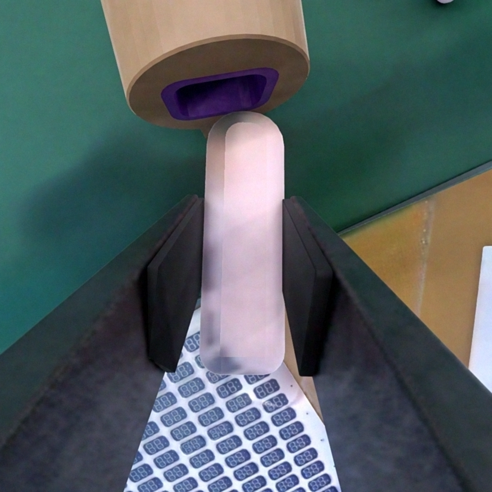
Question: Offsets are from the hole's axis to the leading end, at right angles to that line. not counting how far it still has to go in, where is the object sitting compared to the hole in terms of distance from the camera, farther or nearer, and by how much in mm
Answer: farther, 16.9 mm

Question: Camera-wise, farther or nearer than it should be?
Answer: Farther

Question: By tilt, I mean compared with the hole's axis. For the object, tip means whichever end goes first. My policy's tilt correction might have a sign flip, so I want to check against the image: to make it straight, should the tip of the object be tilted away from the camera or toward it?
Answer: The tip should be tilted toward the camera.

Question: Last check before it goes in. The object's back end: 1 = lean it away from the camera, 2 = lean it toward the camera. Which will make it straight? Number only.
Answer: 1

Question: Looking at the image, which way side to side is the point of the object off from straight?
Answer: Right

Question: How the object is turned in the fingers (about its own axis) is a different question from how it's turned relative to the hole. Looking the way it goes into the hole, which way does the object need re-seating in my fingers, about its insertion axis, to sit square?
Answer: Counterclockwise

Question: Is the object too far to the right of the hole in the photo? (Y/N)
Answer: Y
